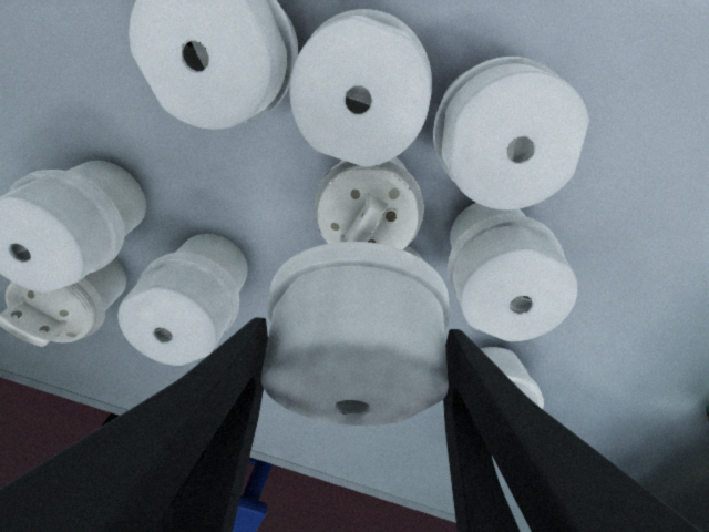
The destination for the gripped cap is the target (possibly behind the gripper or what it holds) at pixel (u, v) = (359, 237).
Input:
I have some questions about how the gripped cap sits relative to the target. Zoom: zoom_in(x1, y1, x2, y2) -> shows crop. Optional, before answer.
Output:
zoom_in(200, 150, 510, 460)
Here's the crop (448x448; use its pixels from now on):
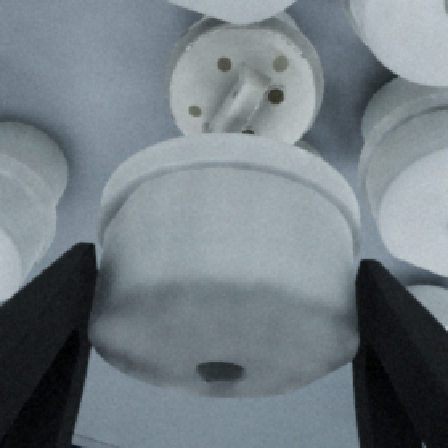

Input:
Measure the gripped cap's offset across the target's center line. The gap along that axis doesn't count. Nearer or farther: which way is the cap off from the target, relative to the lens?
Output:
Nearer

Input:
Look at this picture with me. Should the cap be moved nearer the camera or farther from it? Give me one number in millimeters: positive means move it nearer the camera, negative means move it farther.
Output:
-2.1 mm

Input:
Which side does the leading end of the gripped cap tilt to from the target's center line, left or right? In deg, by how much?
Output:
Left, 3°

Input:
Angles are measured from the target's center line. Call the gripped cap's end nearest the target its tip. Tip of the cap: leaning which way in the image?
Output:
Left
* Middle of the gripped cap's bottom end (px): (229, 220)

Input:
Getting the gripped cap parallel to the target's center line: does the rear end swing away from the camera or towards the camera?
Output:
Towards

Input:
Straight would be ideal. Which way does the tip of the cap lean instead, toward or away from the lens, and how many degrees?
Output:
Toward the lens, 18°

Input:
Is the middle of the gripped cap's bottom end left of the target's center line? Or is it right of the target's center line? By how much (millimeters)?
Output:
Right, 2.4 mm

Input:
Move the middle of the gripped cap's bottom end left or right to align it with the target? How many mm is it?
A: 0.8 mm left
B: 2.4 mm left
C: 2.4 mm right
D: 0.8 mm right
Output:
B
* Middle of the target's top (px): (230, 126)
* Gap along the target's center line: 45.3 mm
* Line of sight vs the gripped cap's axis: 54°
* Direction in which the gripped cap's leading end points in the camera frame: [0.05, -0.75, 0.66]
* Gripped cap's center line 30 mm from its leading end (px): (220, 366)
